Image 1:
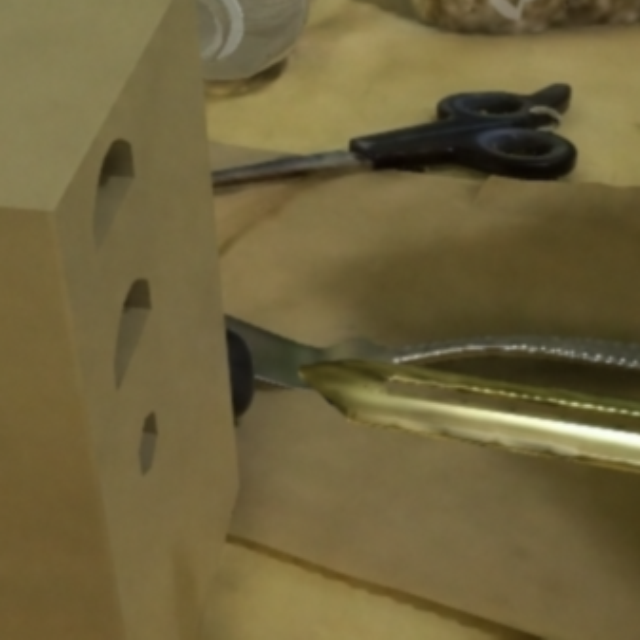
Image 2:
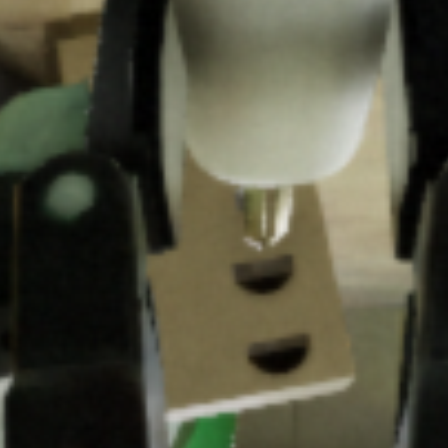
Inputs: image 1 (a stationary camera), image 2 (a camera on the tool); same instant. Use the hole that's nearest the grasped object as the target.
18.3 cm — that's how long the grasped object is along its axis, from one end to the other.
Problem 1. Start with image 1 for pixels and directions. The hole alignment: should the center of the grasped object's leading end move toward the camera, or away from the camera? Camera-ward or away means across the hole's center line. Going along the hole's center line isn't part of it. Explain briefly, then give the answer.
Leading end at x=298, y=370, hole at x=131, y=321
Gap along the axis ≈ 19.8 mm
Pushed straight in, it lands at x=132, y=348
Its miss has a component of 3.5 px away from the camera
Scale that way ≈ 2.29 px/mm
Offset = 3.5 / 2.29 = 1.5 mm
Answer: toward

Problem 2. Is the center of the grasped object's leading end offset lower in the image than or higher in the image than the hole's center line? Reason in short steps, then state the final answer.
Leading end at x=298, y=370, hole at x=131, y=321
Gap along the axis ≈ 19.8 mm
Pushed straight in, it lands at x=132, y=348
Its miss has a component of 26.7 px down in the image
Scale that way ≈ 8.46 px/mm
Offset = 26.7 / 8.46 = 3.2 mm
Answer: lower

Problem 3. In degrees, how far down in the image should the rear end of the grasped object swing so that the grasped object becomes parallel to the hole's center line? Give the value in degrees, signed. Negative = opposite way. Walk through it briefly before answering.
Leading end at x=298, y=370
30 mm back along its center line: x=585, y=427
If it were straight, that would be at x=587, y=408
The difference has a component of 19.0 px down in the image
At about 9.75 px/mm, that's 19.0 / 9.75 = 1.9 mm
Its rear end leans asin(1.9 / 30) = 4° that way, so its leading end points up in the image
Answer: -4
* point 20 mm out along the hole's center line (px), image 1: x=300, y=342
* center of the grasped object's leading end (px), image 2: x=266, y=246
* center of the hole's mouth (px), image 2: x=265, y=276
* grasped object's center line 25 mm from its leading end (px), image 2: x=268, y=213
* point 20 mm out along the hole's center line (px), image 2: x=264, y=260
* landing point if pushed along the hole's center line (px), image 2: x=266, y=262
